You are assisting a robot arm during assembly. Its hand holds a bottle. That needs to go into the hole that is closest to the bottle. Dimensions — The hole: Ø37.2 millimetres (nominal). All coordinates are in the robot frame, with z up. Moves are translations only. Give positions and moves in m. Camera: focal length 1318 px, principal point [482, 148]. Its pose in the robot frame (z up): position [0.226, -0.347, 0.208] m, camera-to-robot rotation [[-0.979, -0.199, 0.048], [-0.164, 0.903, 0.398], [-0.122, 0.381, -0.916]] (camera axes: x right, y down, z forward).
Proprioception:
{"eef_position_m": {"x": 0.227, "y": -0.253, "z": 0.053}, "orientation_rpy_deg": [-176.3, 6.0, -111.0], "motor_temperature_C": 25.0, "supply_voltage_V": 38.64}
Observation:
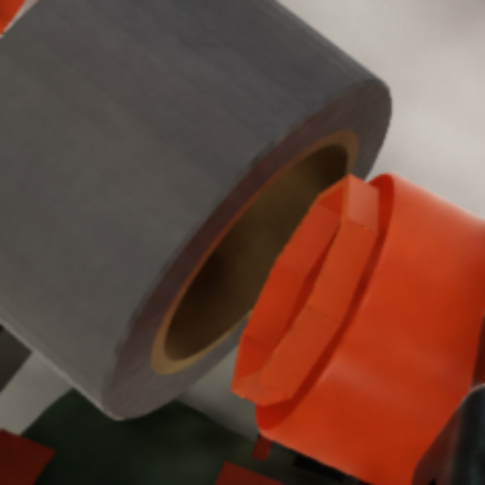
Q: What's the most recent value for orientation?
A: [-176.3, 6.0, -111.0]
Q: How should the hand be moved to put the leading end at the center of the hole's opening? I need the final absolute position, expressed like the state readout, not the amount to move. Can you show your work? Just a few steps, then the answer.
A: Now at {"x": 0.227, "y": -0.253, "z": 0.053}
Move by {"x": 0.008, "y": 0.008, "z": -0.019}
x: 0.227 + 0.008 = 0.235
y: -0.253 + 0.008 = -0.245
z: 0.053 - 0.019 = 0.034
Answer: {"x": 0.235, "y": -0.245, "z": 0.034}
